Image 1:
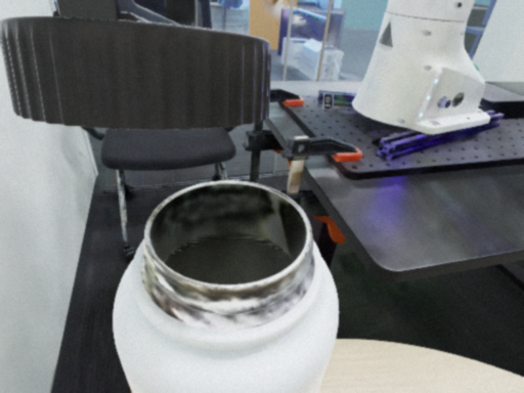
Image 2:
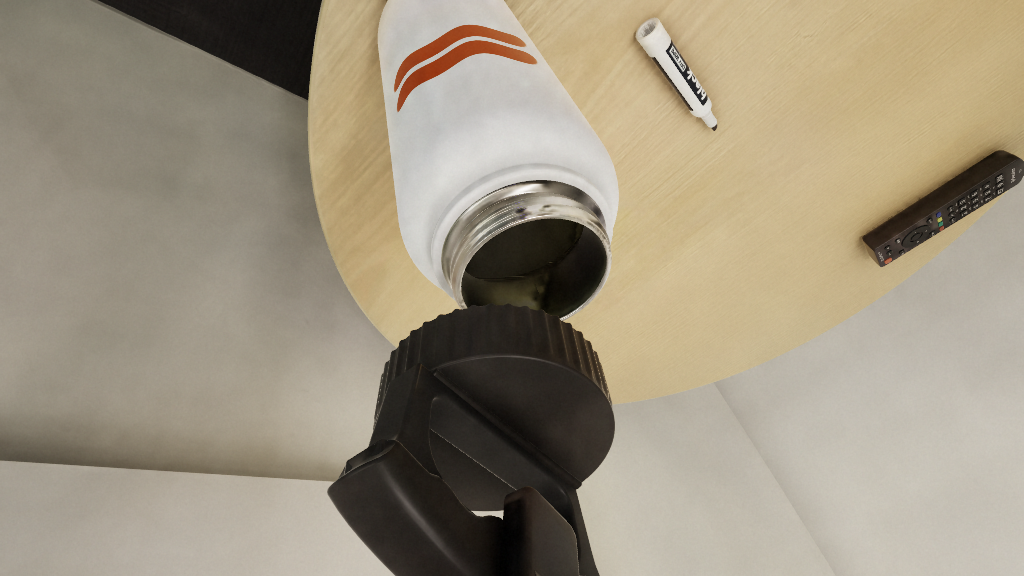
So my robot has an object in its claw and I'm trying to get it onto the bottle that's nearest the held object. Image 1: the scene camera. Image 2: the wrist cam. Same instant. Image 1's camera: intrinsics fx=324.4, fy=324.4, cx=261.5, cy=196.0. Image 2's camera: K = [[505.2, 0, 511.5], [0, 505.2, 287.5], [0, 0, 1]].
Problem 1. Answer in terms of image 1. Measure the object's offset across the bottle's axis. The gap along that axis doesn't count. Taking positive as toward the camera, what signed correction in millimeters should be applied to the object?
+11.9 mm
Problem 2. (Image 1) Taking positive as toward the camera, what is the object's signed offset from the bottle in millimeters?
-11.9 mm
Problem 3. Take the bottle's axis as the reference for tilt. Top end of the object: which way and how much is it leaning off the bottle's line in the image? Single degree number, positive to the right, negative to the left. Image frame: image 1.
2°
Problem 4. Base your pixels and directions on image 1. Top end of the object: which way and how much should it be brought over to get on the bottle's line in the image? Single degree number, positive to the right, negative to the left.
-2°
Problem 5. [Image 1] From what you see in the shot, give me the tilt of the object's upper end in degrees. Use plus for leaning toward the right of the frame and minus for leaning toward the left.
2°
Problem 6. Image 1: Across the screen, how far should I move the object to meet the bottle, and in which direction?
21.6 mm to the right
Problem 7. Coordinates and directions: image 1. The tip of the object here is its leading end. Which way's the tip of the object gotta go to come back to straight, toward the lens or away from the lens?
Away
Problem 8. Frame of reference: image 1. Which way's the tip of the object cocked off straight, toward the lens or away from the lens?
Toward
